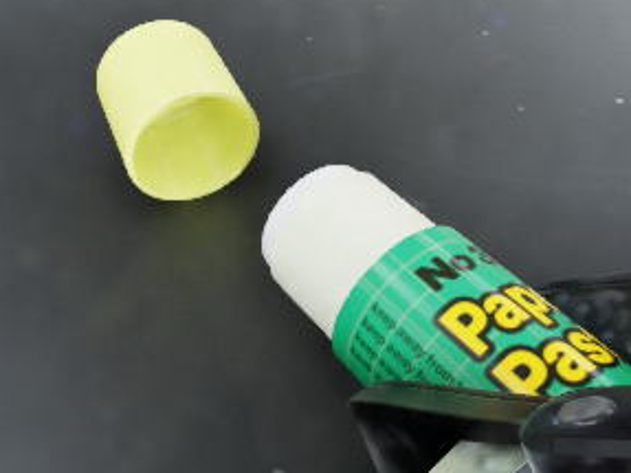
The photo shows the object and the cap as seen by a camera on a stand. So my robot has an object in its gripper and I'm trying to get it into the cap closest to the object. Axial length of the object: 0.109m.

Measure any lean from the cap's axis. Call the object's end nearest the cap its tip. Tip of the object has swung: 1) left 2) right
1
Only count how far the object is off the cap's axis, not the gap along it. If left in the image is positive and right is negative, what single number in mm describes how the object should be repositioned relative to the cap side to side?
+14.4 mm
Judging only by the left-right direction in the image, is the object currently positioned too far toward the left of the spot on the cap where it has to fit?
No
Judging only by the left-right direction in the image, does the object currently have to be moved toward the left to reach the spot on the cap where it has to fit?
Yes
